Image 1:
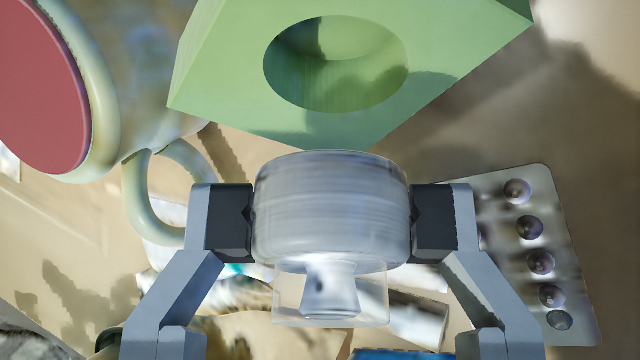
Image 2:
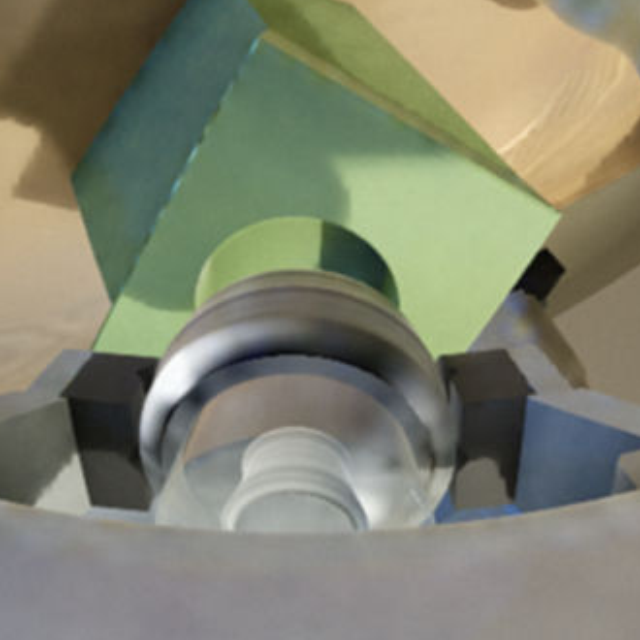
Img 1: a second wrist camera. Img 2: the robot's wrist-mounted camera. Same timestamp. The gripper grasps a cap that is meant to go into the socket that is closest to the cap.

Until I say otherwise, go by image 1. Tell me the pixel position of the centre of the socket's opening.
x=335, y=70
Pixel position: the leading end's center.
x=330, y=178
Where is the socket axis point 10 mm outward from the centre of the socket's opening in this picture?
x=335, y=98
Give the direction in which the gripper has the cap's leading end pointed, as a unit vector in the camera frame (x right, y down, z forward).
[0.01, -0.94, 0.35]
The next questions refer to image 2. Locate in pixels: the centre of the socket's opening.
x=297, y=311
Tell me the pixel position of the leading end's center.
x=300, y=386
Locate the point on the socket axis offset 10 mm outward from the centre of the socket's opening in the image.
x=296, y=336
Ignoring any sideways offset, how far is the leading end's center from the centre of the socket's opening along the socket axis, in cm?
3.26 cm
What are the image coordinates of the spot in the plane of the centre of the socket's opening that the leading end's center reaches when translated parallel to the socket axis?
x=302, y=292
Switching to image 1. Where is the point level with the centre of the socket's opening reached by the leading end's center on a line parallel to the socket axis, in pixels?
x=331, y=80
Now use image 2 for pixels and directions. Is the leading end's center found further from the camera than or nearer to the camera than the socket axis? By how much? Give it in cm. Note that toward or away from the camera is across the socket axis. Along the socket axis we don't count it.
0.46 cm nearer
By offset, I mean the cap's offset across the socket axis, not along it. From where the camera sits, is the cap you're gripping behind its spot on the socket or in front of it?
In front
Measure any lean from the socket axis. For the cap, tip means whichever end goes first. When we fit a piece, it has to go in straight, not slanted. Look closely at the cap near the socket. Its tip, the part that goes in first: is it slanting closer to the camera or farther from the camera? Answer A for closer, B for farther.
B
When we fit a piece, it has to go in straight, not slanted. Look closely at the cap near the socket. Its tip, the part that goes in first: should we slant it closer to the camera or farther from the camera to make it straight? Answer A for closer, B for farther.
A
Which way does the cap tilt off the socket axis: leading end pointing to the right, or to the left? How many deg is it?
1 degree right
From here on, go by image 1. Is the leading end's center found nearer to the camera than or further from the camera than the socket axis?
further
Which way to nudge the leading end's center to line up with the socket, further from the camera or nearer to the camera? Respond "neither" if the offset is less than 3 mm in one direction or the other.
nearer
